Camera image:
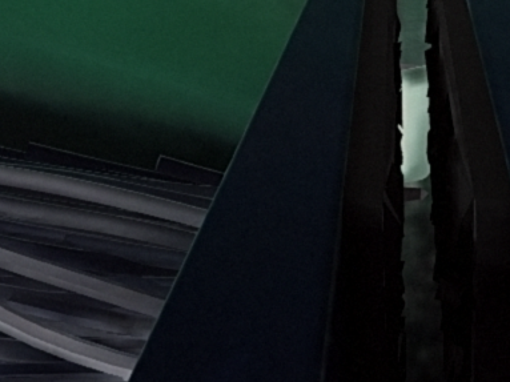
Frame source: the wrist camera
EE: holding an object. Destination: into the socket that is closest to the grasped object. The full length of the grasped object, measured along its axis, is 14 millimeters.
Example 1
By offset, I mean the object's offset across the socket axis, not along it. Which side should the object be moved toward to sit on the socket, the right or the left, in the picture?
left
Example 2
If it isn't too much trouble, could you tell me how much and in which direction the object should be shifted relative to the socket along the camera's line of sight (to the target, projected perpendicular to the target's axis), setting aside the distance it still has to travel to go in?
2.0 mm toward the camera
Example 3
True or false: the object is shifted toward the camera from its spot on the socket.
False
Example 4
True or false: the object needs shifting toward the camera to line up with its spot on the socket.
True
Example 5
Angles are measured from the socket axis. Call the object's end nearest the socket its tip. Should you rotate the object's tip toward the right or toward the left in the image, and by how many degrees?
Toward the left, 3°
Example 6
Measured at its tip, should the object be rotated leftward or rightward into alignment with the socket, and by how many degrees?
Leftward, 3°
